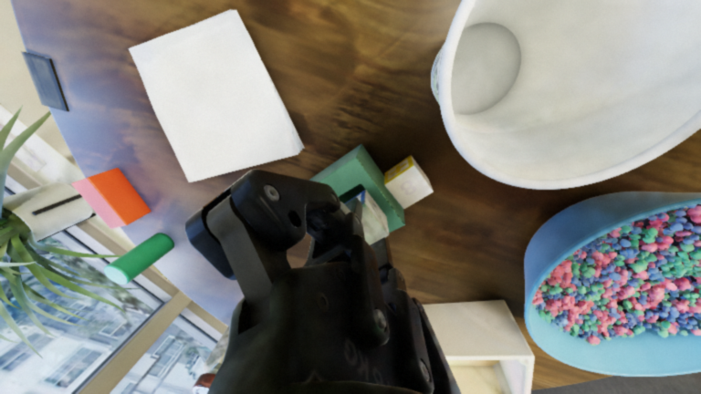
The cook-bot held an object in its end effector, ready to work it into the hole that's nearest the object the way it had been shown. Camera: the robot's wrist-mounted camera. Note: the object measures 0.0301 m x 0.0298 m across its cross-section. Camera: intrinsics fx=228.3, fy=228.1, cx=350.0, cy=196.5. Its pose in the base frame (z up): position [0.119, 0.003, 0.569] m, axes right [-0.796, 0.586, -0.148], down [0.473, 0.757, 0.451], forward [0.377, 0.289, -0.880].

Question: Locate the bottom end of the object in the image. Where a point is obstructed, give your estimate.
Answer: (361, 212)

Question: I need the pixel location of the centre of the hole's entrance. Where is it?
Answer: (355, 209)

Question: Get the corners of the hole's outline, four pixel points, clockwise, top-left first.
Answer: (327, 203), (360, 183), (384, 215), (351, 232)

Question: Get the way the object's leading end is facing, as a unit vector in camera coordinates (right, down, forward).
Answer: [0.09, -0.34, 0.94]

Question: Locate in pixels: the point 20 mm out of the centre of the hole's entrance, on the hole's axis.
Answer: (352, 222)

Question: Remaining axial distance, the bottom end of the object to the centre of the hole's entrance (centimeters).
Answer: 0.3 cm

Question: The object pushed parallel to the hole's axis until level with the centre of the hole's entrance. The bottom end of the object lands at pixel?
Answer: (362, 210)

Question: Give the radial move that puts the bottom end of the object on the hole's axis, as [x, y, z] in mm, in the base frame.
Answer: [3.8, -3.7, 0.0]

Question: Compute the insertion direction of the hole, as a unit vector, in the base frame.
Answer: [0.00, 0.00, -1.00]

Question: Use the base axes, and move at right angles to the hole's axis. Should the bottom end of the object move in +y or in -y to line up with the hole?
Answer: -y

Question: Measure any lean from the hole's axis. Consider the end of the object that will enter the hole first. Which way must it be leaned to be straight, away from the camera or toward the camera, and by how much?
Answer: Toward the camera, 7.6°
